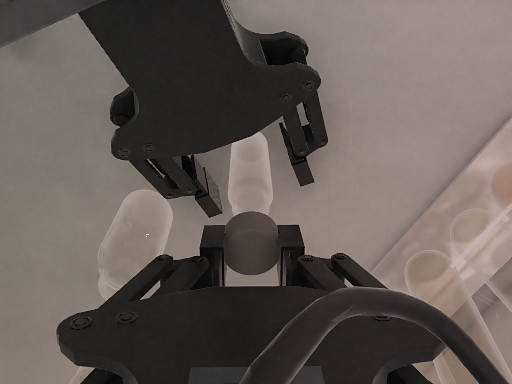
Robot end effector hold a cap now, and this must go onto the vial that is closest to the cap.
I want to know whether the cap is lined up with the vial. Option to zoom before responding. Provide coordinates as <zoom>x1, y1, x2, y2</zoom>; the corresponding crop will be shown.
<zoom>170, 150, 310, 290</zoom>
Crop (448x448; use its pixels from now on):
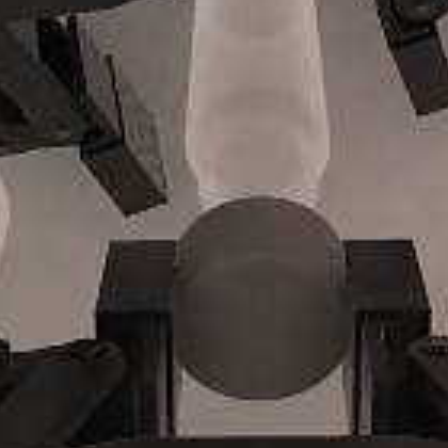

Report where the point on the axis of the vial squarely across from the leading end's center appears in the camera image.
(261, 309)

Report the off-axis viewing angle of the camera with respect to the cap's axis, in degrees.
36

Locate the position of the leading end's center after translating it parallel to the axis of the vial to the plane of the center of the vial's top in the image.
(256, 151)

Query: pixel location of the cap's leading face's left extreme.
(170, 268)

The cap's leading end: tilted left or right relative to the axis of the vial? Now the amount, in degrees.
1 degree right

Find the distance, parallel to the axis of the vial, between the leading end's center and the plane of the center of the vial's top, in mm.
29.6 mm

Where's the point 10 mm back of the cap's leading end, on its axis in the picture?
(260, 320)

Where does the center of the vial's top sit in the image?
(258, 190)

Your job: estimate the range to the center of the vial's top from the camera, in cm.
21.3 cm

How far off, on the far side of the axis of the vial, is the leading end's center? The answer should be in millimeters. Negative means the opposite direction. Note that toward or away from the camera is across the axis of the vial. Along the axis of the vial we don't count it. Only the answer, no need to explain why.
-5.7

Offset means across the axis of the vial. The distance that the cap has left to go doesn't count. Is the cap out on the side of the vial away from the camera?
No

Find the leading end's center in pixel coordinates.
(259, 267)

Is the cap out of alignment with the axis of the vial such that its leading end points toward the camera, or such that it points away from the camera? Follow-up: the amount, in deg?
5 degrees toward

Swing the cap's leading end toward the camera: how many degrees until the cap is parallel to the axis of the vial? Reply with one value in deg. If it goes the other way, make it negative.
-5

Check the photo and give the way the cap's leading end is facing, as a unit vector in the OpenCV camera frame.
[-0.01, -0.51, 0.86]
